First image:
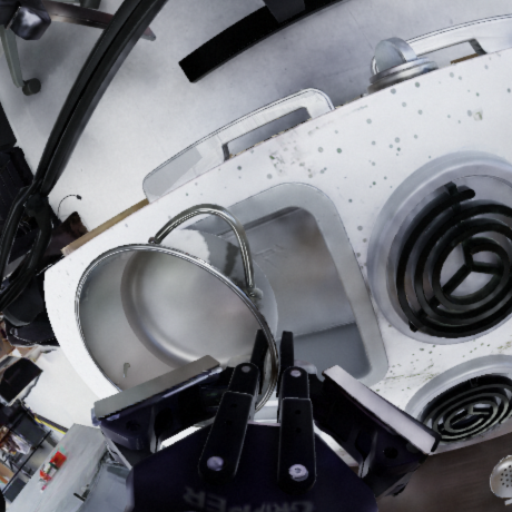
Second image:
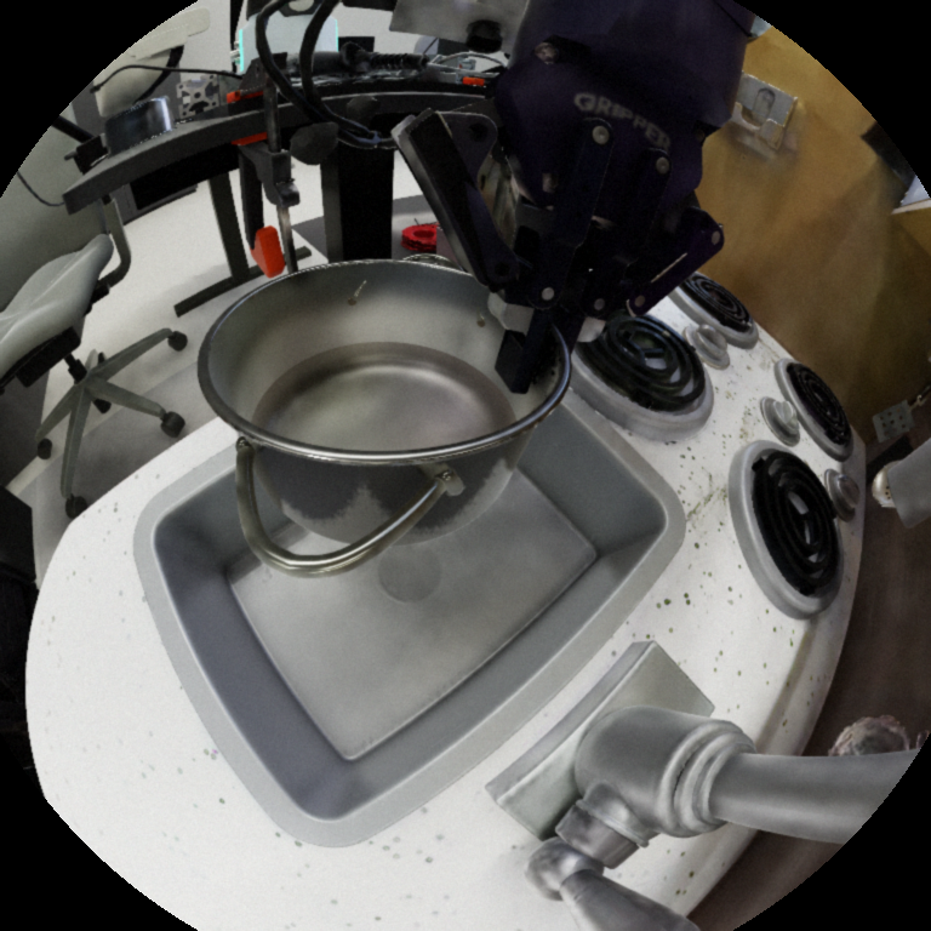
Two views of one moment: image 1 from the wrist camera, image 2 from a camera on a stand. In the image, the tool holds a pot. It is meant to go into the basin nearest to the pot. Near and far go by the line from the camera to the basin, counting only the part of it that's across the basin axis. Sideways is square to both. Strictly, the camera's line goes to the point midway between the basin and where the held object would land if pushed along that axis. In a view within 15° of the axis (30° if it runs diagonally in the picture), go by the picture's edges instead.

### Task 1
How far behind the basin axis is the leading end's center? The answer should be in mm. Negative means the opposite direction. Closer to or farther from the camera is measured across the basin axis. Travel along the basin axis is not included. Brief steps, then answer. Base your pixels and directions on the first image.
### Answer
The first image: leading end at (199, 304), basin at (216, 336)
The second image: leading end at (383, 439), basin at (411, 532)
Let g be the gap along the axis, d the offset away from the first image's camera, and s the offset to the right in the first image
s ≈ -24.4 mm
In the first image it looks -14.8 mm out along the axis: 0.75 g + 0.66 d + 0.04 s = -14.8
In the second image it looks 42.0 mm out along the axis: 0.35 g - 0.89 d - 0.3 s = 42.0
Solving: g = 11.8 mm, d = -34.3 mm
Final answer: -34.3
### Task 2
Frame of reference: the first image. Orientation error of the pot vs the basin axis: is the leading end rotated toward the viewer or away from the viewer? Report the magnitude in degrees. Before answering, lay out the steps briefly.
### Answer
If it were straight, the pot would be seen about 45° from end-on
It's seen about 36° from end-on
Its tail end leans 45 - 36 = 9° toward the viewer, so its leading end points away from the viewer
Final answer: away, 9 degrees
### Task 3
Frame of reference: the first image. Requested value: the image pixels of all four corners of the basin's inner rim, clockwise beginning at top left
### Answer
(88, 290), (306, 198), (375, 377), (173, 398)
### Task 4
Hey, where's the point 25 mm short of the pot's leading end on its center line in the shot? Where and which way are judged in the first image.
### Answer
(186, 321)
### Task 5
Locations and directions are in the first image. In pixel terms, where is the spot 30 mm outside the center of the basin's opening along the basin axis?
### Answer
(203, 361)
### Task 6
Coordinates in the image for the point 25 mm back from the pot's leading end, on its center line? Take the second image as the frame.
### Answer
(383, 396)
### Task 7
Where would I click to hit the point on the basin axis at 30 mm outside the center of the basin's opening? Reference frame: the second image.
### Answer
(410, 503)
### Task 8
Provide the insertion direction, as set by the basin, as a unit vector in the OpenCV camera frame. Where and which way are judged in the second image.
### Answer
[-0.13, 0.51, 0.85]
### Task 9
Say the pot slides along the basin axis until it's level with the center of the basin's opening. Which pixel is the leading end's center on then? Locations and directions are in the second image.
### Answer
(385, 453)
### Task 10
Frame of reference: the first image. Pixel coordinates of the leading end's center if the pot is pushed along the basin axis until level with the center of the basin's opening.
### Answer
(205, 295)
